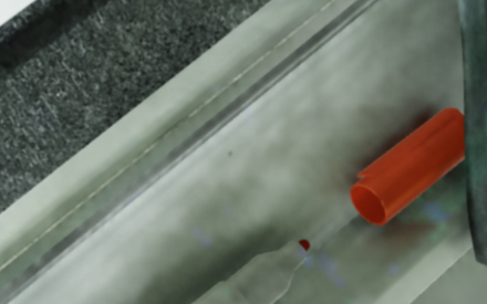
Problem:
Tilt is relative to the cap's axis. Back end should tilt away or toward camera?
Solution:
away

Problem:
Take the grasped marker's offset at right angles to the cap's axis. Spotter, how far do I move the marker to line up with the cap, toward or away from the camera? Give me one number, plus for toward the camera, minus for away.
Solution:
-2.1 mm

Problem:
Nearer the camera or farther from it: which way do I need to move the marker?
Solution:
Farther from it.

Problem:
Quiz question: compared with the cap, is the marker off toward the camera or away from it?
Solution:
Toward it

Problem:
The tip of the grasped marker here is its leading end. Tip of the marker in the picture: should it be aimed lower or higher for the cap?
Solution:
lower

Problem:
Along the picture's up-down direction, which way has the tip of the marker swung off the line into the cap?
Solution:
Upward

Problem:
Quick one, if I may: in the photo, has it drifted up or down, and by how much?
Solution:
Up, 2.5 mm

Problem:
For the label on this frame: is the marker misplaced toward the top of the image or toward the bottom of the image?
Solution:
Top
